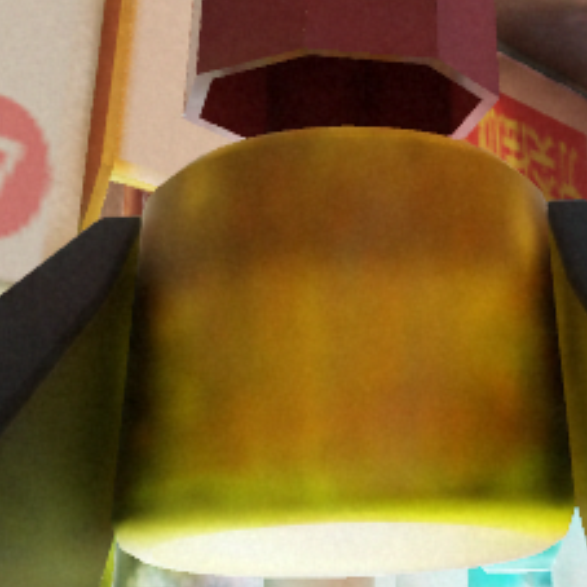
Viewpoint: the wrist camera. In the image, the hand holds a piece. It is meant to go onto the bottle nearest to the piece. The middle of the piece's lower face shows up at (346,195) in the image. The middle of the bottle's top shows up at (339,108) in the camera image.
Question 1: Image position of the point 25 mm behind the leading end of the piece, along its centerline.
(345,530)
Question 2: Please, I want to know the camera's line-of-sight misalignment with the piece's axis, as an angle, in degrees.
70°
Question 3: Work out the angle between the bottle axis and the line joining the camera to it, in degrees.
70°
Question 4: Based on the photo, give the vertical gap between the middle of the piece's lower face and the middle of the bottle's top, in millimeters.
7.8 mm
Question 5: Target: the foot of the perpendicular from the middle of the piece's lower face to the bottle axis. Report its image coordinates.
(337,196)
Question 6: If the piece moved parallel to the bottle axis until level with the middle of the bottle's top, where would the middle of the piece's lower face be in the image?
(347,108)
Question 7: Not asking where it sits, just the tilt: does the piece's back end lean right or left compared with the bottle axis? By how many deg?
right, 1°
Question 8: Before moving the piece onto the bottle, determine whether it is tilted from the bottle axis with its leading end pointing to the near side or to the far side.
far side
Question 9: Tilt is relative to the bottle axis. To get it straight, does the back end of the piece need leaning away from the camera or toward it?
Away from the camera
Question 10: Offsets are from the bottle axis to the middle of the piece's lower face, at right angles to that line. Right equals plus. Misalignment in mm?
0.8 mm
